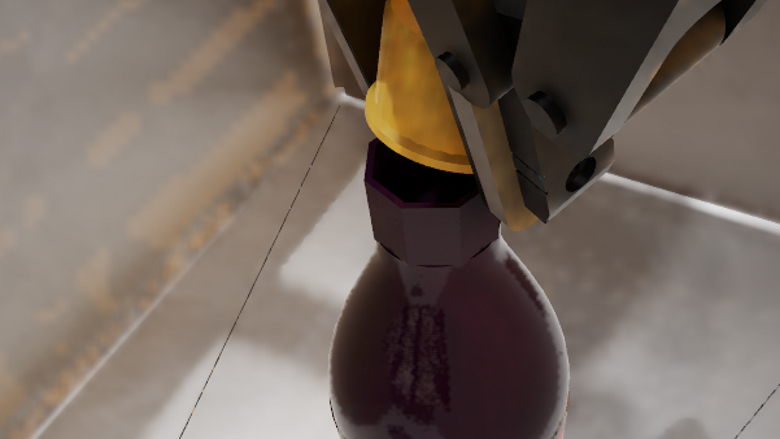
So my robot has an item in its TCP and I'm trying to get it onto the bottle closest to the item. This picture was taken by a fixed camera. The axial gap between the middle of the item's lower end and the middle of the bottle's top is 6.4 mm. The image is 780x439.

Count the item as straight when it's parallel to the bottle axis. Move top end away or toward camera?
toward

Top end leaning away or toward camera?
away

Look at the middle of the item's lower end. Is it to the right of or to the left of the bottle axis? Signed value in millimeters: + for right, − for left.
4.9

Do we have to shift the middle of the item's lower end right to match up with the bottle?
no

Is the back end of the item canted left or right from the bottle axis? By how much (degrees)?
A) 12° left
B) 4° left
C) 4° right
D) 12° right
D

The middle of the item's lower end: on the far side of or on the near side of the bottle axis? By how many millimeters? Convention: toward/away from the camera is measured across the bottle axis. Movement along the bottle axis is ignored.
far side, 3.4 mm

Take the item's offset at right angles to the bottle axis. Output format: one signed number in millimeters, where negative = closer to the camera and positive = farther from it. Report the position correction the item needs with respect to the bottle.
-3.4

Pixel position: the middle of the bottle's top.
(432, 159)

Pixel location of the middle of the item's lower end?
(456, 118)

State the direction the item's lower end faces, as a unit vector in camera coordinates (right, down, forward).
[-0.16, 0.74, 0.66]

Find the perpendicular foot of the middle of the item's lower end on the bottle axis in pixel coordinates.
(430, 133)

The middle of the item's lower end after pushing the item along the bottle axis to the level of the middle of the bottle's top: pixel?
(457, 145)
